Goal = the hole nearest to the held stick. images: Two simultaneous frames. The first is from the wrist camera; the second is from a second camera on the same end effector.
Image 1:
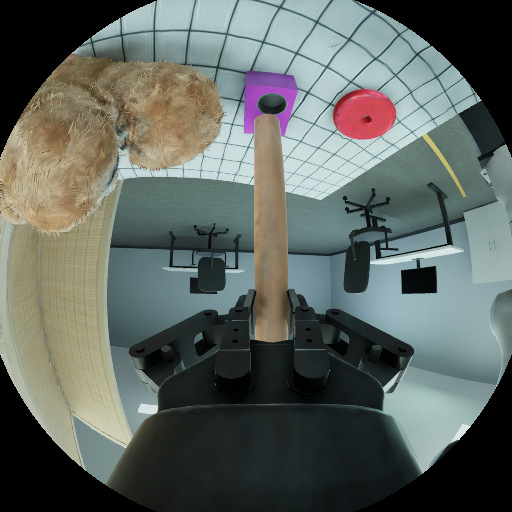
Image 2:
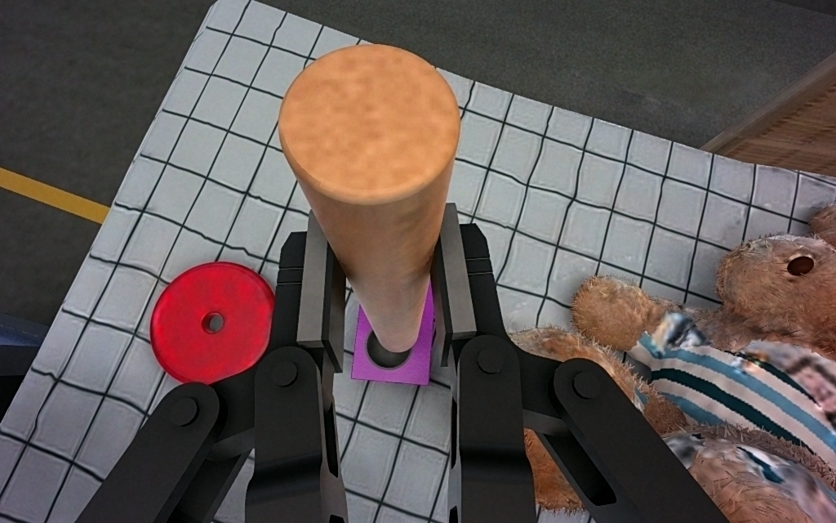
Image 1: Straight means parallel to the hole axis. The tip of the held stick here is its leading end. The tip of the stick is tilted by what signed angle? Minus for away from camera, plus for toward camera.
+3°
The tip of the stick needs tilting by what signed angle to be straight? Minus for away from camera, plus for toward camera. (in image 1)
-3°
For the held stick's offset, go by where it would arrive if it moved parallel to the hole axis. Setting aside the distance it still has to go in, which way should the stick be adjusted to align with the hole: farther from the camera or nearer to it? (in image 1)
Nearer
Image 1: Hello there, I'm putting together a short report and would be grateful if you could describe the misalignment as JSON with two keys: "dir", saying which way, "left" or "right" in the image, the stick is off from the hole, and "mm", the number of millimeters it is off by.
{"dir": "left", "mm": 7.2}
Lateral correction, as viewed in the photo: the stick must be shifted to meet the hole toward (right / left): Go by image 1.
Right
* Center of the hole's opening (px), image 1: [272, 104]
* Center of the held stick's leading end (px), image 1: [266, 121]
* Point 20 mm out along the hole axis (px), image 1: [273, 114]
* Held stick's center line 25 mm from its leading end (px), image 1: [267, 138]
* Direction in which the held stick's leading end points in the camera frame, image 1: [-0.01, -1.00, 0.08]
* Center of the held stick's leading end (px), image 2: [397, 331]
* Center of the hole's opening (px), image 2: [388, 345]
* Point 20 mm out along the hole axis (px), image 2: [387, 343]
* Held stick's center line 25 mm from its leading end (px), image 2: [397, 325]
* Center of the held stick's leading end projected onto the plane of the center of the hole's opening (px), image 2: [398, 333]
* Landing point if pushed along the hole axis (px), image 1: [266, 109]
